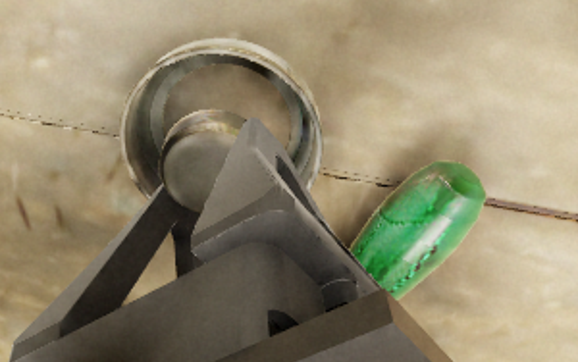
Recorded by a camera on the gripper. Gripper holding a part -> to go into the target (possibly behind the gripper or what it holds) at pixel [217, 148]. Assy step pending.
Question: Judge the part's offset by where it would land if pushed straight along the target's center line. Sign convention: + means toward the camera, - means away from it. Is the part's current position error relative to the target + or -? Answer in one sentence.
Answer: The error is -.

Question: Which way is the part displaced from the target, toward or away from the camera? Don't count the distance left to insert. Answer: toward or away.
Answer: away

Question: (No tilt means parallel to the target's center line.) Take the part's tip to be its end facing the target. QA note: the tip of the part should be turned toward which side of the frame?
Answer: Right

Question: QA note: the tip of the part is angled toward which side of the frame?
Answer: Left
